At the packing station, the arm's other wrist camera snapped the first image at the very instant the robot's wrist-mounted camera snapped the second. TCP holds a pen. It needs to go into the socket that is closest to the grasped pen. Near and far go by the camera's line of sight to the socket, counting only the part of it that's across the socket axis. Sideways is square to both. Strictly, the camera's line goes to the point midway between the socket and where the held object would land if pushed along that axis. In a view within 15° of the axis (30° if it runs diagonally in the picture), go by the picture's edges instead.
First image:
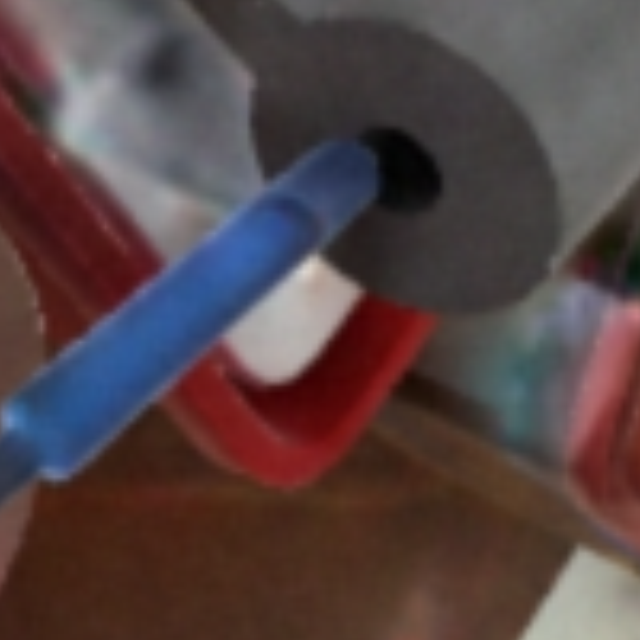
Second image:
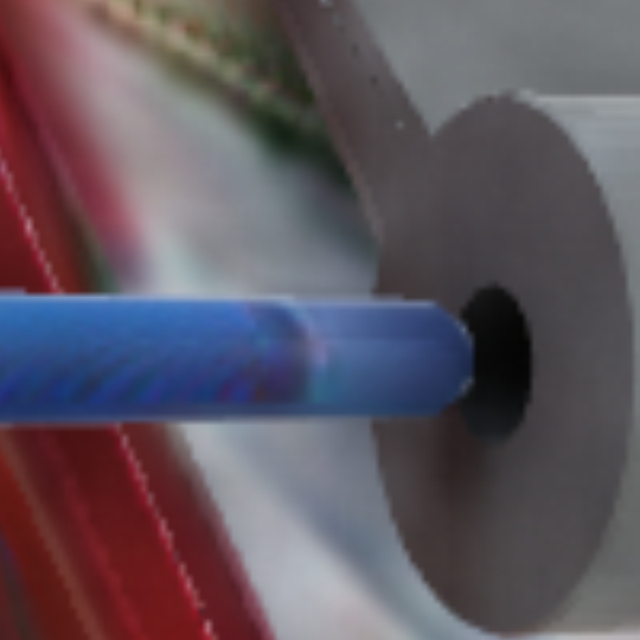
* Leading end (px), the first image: (357,162)
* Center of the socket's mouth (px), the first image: (394,171)
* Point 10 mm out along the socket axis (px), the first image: (344,217)
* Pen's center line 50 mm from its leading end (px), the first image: (59,419)
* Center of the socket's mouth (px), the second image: (491,365)
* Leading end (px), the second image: (457,358)
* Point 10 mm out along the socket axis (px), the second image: (359,365)
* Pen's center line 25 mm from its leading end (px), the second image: (116,359)
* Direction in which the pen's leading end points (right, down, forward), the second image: [0.91, 0.04, 0.41]
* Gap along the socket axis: 0 mm
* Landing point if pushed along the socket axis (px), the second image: (462,358)
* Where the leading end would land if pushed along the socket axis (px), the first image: (359,160)
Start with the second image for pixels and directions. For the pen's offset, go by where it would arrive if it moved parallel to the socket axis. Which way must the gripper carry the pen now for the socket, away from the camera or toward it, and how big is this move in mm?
Toward the camera, 4 mm.
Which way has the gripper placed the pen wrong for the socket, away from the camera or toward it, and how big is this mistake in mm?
Away from the camera, 4 mm.
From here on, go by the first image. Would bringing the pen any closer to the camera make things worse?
No
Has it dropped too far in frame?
No
